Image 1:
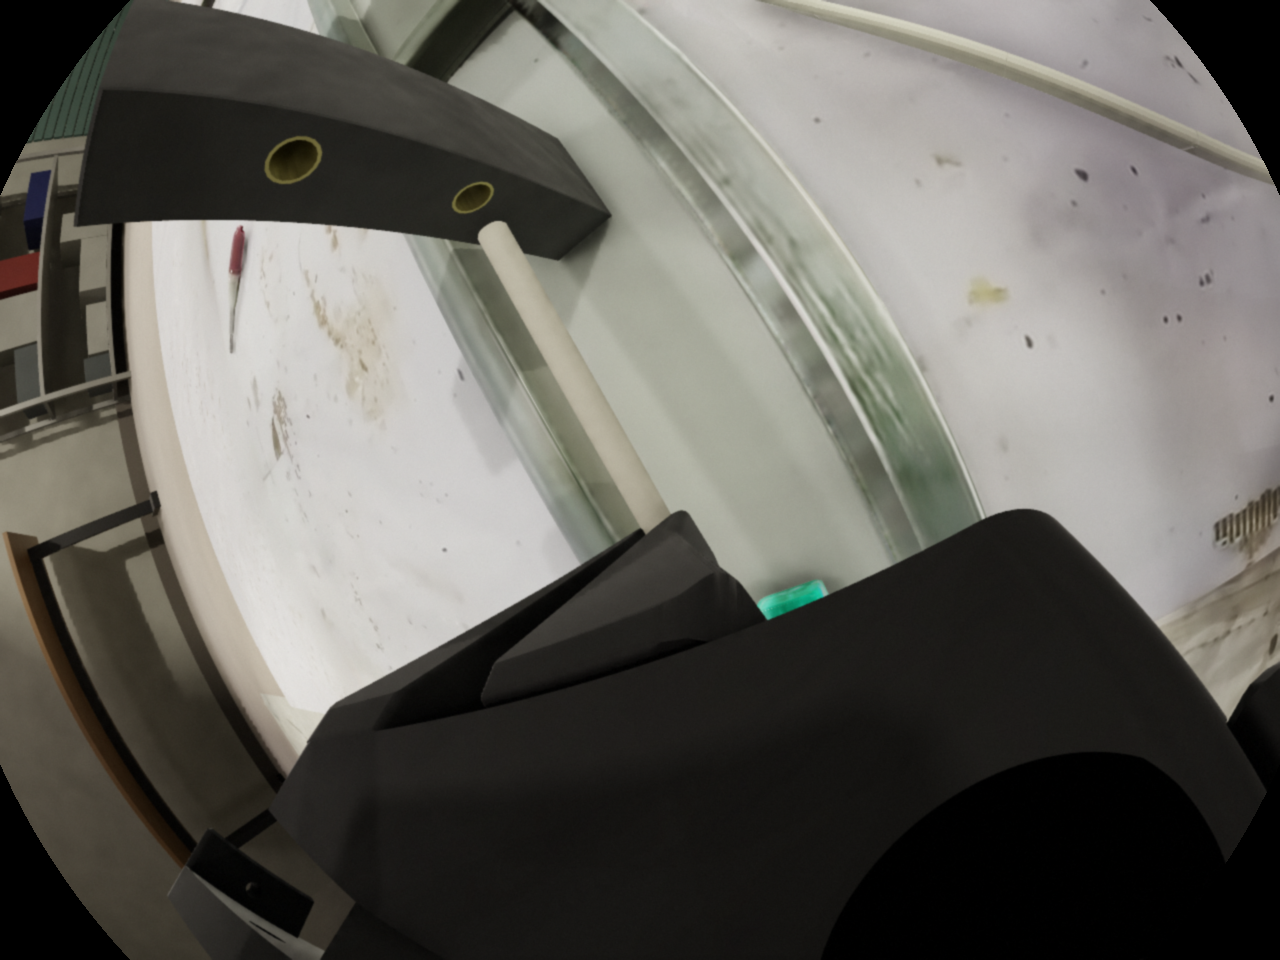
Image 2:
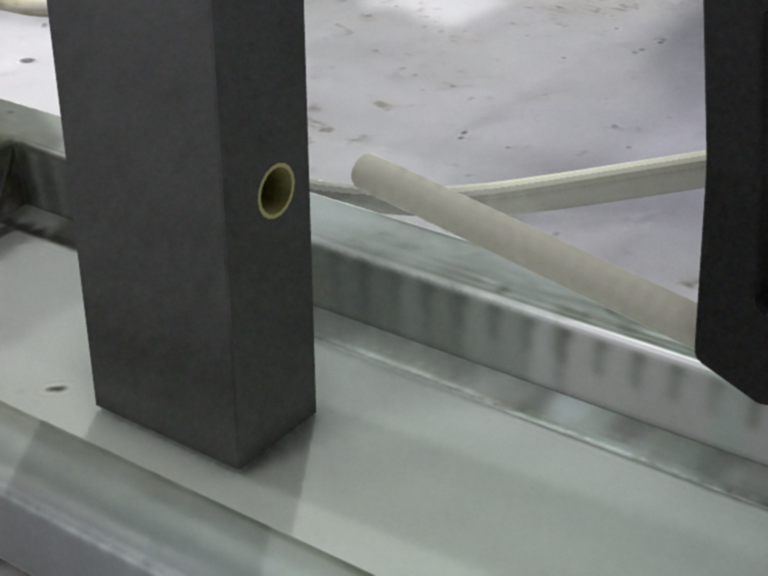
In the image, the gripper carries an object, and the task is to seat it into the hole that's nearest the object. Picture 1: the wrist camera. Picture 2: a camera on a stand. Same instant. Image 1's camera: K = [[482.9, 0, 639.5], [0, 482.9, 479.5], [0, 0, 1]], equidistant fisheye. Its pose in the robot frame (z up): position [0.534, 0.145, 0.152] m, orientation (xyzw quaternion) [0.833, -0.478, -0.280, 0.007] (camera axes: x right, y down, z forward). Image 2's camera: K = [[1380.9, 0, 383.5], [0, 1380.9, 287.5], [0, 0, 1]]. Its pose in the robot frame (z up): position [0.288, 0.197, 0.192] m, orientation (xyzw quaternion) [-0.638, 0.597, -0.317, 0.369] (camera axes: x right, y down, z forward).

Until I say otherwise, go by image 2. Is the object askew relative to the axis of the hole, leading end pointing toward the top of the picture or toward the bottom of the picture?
Up
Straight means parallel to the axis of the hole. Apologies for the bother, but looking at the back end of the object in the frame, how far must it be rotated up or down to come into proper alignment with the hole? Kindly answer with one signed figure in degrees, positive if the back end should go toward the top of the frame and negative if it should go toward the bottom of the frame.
+8°
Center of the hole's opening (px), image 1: (473, 197)
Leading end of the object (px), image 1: (491, 229)
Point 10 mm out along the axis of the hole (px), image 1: (488, 224)
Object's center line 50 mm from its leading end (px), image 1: (600, 422)
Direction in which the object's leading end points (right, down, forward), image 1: [-0.49, -0.86, -0.15]
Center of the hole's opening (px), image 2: (276, 190)
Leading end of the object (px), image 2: (361, 169)
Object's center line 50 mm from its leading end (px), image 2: (584, 274)
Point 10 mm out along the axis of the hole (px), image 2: (316, 203)
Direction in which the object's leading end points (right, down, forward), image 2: [-0.77, -0.40, 0.49]
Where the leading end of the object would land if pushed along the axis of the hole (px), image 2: (289, 147)
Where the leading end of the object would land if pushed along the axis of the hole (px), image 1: (462, 179)
